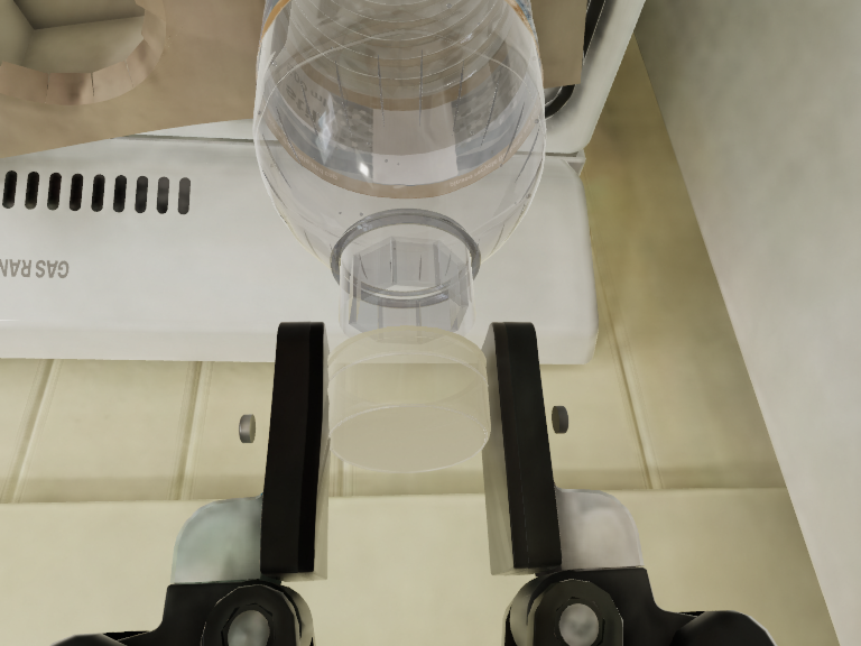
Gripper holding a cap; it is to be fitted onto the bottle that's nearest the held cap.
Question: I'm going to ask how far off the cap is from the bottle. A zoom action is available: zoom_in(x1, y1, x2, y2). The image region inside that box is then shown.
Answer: zoom_in(260, 210, 560, 510)
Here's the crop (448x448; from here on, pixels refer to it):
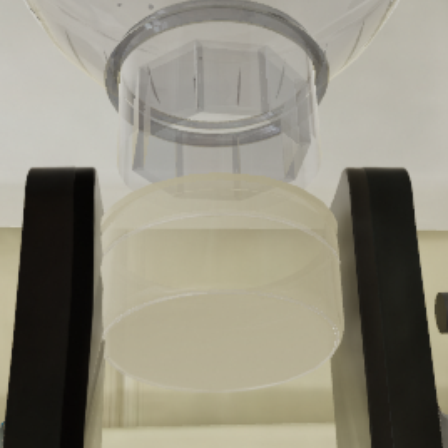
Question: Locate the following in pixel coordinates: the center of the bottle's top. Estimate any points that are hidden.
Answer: (219,156)
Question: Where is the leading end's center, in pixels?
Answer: (217,240)
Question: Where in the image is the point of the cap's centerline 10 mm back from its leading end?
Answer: (219,319)
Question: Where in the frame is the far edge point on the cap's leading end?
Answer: (219,296)
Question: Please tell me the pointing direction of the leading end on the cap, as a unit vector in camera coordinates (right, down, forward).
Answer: [-0.04, -0.82, 0.57]
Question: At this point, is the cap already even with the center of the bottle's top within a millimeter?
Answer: No
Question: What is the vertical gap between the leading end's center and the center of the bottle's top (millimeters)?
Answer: 11.8 mm
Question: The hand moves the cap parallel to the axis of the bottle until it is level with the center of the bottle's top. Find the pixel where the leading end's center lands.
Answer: (215,153)
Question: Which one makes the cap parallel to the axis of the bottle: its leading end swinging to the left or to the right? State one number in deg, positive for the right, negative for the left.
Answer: 0
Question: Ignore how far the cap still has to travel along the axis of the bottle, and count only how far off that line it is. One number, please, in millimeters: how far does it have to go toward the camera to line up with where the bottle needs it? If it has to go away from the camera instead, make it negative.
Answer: -0.7 mm
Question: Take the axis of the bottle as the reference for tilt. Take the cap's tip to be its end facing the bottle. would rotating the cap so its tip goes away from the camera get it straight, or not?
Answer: no
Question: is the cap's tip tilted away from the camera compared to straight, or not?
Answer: yes
